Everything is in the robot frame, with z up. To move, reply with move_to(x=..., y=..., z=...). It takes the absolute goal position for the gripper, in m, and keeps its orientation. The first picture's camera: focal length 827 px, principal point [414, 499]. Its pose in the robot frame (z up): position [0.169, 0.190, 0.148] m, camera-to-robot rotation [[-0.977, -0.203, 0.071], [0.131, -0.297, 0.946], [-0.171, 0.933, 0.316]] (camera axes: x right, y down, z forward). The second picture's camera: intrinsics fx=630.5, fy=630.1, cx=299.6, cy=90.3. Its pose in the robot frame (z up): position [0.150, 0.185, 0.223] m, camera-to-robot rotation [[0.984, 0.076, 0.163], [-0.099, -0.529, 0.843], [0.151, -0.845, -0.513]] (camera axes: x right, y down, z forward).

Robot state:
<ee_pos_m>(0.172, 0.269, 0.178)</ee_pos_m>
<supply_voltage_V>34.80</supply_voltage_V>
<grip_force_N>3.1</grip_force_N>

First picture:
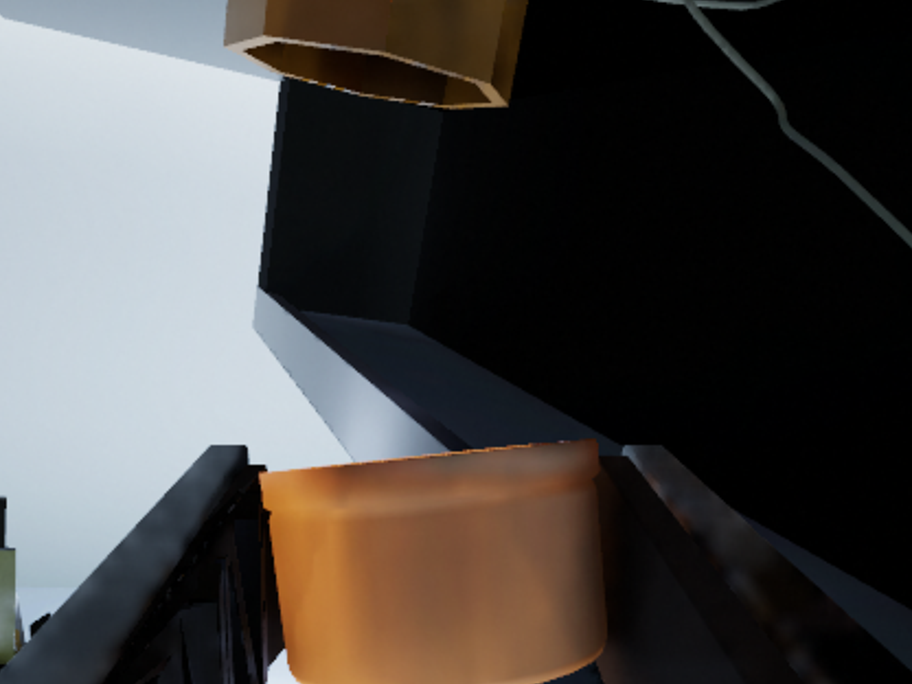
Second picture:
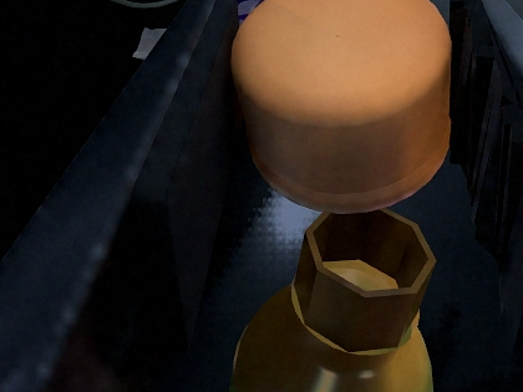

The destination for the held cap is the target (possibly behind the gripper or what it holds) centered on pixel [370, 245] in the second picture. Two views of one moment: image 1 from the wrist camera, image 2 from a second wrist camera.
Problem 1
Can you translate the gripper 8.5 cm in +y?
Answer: move_to(x=0.172, y=0.354, z=0.178)

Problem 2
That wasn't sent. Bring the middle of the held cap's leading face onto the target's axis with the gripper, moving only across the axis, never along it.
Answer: move_to(x=0.184, y=0.276, z=0.178)
